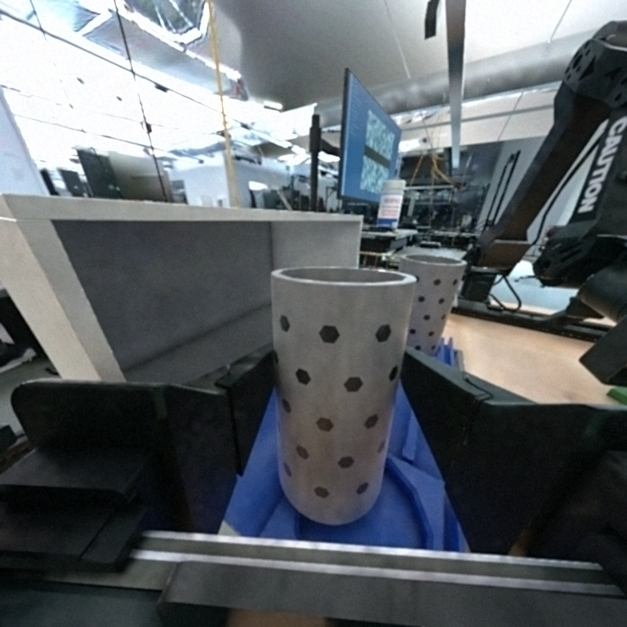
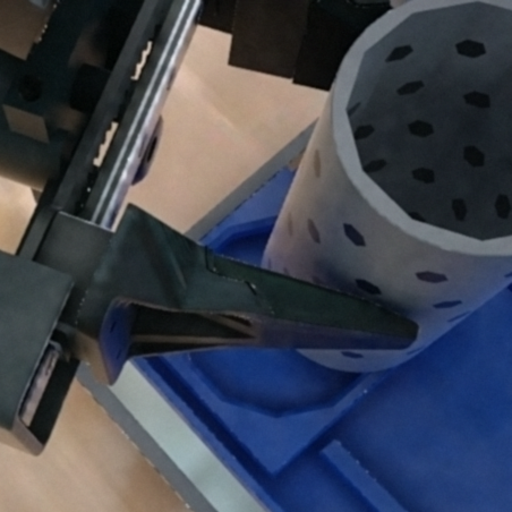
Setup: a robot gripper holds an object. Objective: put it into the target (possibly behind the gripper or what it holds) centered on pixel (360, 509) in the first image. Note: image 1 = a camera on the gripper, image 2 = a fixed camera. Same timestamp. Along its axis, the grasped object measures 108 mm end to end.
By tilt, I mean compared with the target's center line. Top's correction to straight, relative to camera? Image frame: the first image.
7° toward the camera.
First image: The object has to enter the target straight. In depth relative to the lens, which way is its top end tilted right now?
Away from the lens
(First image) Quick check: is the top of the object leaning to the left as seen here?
Yes.
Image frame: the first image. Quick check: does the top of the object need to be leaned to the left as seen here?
No.
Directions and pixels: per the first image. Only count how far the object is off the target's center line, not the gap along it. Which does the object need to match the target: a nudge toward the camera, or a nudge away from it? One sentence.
It needs a nudge toward the camera.
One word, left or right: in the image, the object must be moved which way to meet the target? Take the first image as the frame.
right
